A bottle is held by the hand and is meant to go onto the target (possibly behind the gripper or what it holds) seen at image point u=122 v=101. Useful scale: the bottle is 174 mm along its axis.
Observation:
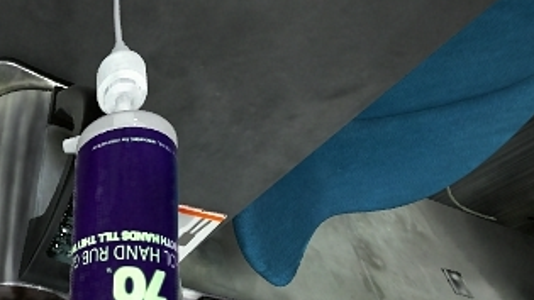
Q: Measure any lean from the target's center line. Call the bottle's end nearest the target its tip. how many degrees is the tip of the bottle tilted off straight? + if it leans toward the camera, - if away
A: +14°
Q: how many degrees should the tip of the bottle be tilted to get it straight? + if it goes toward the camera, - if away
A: -14°
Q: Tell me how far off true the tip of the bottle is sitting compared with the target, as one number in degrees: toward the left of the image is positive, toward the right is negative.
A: -4°
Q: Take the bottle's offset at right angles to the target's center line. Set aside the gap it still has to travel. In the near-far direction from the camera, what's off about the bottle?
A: It's too near the camera.
